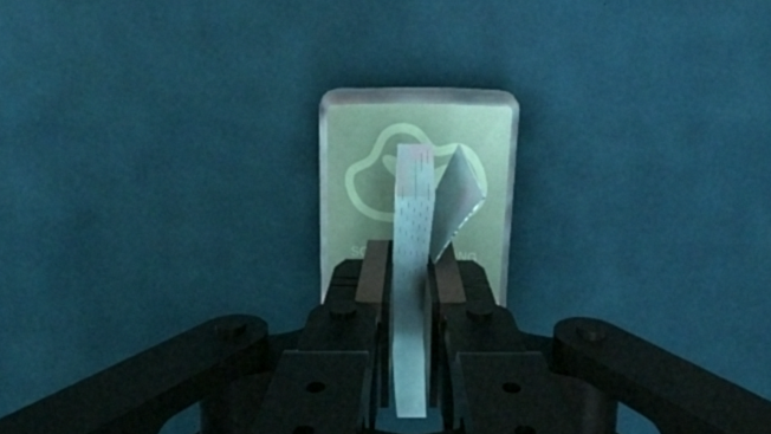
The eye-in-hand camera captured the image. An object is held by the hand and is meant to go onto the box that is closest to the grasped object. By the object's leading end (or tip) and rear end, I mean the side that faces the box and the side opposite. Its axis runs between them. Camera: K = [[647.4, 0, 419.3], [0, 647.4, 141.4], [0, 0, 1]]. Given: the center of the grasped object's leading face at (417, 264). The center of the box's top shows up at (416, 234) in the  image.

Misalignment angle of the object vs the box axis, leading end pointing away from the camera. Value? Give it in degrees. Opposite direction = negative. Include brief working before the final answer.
If it were straight, the object would be seen about 23° from end-on
It's seen about 45° from end-on
Its rear end leans 45 - 23 = 22° away from the camera, so its leading end points toward the camera
So: -22

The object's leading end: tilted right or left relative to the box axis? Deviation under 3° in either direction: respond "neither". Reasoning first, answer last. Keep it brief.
Leading end at (417, 264)
10 mm back along its center line: (418, 293)
If it were straight, that would be at (417, 280)
The difference has a component of 0.2 px right
At about 4.13 px/mm, that's 0.2 / 4.13 = 0.0 mm
Its rear end leans asin(0.0 / 10) = 0° that way
So: neither

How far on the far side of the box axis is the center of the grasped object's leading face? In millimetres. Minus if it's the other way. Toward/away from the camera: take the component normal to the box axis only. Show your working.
Leading end at (417, 264), box at (416, 234)
Gap along the axis ≈ 15.6 mm
Pushed straight on, it lands at (417, 242)
Its miss has a component of 7.7 px away from the camera
Scale that way ≈ 3.39 px/mm
Offset = 7.7 / 3.39 = 2.3 mm
So: 2.3

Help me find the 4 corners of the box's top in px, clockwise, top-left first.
(325, 101), (512, 104), (500, 355), (327, 353)

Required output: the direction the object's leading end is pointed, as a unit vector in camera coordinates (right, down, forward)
[-0.02, -0.56, 0.83]

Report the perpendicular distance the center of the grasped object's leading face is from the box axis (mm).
2.3 mm
